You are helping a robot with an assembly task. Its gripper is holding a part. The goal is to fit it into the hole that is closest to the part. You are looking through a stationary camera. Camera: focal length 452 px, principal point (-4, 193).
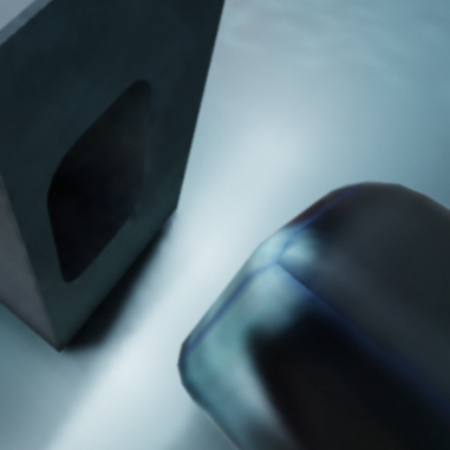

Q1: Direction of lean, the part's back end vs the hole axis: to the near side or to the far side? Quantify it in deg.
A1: 4.5° to the near side

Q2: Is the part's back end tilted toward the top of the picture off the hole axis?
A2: No

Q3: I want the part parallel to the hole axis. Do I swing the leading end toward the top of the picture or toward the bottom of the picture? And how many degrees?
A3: 11.8° down

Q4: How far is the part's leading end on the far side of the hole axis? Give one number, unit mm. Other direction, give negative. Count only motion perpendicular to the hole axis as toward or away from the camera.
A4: -3

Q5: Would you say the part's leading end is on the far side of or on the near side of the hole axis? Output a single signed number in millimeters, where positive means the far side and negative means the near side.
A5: -3

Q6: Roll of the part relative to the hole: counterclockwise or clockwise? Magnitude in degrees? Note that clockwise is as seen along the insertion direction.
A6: 11.0° clockwise

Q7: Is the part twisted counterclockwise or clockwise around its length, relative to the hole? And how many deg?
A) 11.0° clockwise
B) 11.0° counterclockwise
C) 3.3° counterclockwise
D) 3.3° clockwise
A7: A

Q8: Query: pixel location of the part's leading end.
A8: (245, 275)

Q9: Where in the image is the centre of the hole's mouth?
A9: (103, 195)

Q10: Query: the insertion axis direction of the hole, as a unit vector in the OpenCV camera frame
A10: [-0.71, -0.49, 0.51]

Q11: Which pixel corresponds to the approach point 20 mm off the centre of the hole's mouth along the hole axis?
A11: (198, 251)

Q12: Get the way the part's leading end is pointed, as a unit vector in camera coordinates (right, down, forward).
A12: [-0.55, -0.64, 0.54]

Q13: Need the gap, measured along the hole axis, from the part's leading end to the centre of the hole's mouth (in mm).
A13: 28

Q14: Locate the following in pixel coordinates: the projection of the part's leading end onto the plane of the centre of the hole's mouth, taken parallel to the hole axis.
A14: (99, 190)

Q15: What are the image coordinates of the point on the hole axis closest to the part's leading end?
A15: (243, 278)

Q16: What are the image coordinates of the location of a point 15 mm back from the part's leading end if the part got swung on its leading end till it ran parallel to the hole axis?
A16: (349, 336)
